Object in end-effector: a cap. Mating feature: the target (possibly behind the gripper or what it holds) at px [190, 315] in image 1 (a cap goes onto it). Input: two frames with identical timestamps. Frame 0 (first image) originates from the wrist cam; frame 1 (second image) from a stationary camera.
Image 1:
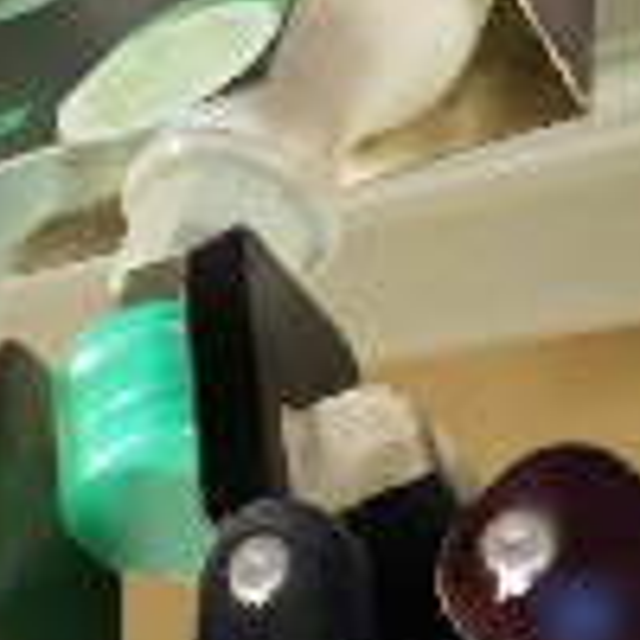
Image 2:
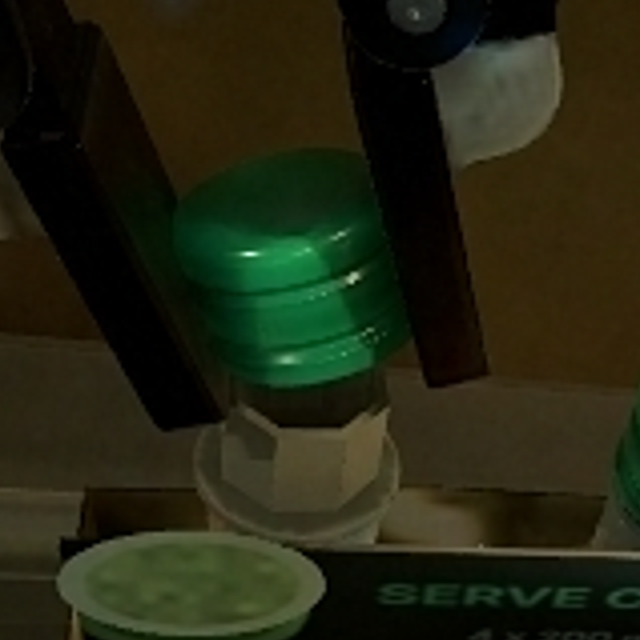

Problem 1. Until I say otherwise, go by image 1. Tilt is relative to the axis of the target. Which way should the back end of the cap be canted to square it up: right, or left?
It should be canted left.
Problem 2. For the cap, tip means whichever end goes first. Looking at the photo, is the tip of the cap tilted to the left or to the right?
To the left.
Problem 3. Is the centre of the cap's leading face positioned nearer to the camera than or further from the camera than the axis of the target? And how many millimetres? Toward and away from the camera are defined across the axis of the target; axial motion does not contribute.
Further, 2.5 mm
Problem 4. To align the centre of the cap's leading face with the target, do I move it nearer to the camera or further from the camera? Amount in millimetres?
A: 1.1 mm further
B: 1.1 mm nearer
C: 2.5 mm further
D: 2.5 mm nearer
D
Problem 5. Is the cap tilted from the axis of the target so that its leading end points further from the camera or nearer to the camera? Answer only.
Further
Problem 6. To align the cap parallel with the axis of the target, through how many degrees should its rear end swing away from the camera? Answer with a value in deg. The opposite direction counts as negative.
6
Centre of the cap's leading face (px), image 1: [171, 377]
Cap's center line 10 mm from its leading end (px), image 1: [180, 454]
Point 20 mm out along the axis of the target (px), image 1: [132, 460]
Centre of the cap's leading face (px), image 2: [323, 326]
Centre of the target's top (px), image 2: [307, 379]
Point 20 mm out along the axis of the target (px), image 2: [318, 250]
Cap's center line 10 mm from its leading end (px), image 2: [299, 251]
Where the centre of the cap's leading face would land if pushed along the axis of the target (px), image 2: [319, 367]
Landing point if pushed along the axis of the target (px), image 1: [189, 330]
